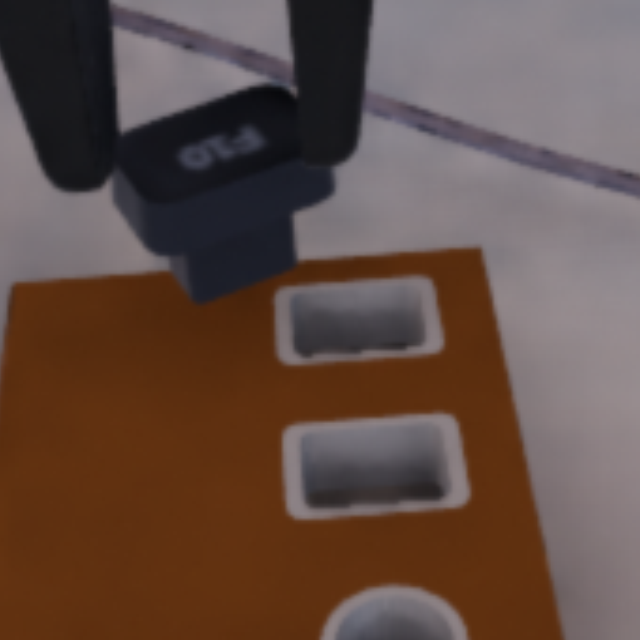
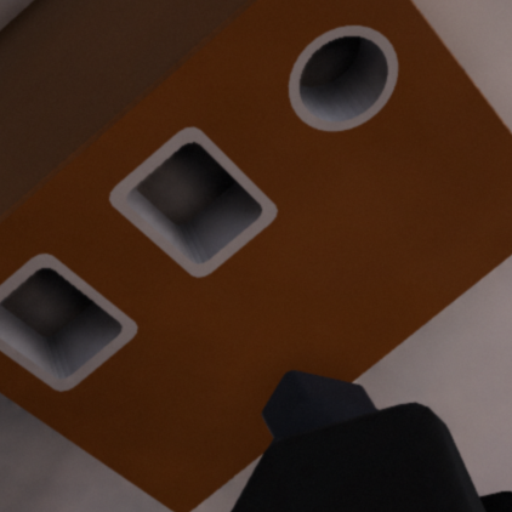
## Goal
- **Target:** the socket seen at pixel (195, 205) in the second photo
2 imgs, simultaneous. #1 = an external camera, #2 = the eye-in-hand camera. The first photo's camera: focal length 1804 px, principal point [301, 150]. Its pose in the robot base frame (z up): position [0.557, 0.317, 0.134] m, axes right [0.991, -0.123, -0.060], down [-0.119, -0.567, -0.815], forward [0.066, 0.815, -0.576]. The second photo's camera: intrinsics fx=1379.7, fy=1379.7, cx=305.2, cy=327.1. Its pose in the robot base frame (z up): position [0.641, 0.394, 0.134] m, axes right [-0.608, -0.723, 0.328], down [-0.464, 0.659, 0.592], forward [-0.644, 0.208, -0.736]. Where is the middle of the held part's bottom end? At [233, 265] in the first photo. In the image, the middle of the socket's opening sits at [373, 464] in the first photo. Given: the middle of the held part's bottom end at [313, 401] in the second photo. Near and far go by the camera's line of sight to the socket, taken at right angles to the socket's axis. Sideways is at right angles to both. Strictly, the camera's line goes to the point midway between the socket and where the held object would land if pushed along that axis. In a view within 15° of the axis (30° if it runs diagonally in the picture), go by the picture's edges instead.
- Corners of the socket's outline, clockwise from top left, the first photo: [298, 432], [440, 421], [453, 498], [303, 510]
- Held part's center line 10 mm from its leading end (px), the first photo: [219, 158]
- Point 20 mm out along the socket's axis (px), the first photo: [364, 271]
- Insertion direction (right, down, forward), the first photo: [0.06, 0.82, 0.58]
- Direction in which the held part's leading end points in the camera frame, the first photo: [0.08, 0.80, 0.60]
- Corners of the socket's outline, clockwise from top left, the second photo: [120, 198], [192, 137], [266, 211], [198, 268]
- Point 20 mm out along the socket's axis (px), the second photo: [260, 332]
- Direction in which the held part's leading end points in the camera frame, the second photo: [-0.36, -0.59, 0.73]
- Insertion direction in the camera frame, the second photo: [-0.33, -0.59, 0.74]
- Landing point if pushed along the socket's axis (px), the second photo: [244, 270]
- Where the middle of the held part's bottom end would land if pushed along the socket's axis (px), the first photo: [254, 461]

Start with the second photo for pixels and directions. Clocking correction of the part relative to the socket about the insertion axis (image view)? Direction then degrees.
CW 24 deg

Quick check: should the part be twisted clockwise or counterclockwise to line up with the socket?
clockwise

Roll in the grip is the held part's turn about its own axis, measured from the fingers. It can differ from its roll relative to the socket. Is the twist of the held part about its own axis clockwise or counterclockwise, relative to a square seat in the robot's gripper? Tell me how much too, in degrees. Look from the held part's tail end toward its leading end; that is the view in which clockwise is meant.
Counterclockwise, 24°

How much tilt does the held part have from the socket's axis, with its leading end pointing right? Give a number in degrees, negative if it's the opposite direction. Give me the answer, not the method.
-2

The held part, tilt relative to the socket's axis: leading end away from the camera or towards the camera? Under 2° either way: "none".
none

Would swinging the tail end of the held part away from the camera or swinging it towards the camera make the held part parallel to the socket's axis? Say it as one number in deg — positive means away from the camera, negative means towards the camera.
-1

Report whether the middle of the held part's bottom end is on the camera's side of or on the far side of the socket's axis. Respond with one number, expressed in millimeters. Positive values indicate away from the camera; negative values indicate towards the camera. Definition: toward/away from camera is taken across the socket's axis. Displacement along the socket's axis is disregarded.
9.7
